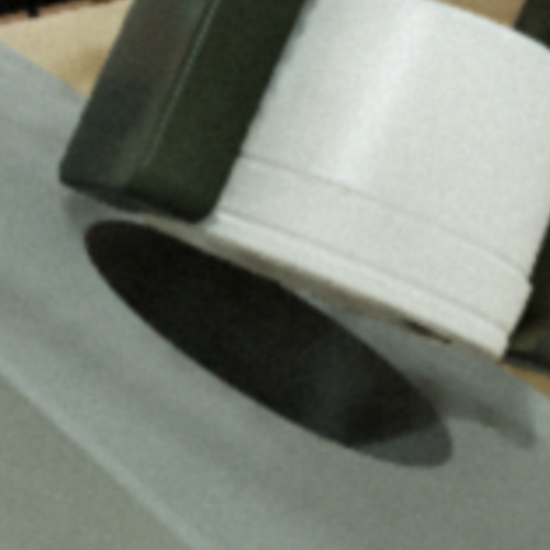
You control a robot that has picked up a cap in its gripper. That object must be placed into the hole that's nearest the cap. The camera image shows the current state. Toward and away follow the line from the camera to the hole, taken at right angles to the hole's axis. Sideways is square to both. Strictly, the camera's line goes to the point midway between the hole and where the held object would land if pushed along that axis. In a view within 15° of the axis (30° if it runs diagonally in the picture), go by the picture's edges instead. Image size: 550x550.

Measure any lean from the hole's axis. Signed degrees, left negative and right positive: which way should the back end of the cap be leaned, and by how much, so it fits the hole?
+10°
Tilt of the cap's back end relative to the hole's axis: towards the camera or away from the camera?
Away
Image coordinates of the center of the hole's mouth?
(261, 328)
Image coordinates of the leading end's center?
(299, 282)
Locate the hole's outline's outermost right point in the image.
(453, 449)
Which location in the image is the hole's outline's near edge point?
(223, 382)
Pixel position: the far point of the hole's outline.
(288, 289)
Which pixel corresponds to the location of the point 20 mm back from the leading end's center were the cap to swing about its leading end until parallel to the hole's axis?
(433, 88)
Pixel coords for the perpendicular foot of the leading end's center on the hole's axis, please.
(294, 279)
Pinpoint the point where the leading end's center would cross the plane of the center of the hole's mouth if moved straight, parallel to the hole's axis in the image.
(266, 331)
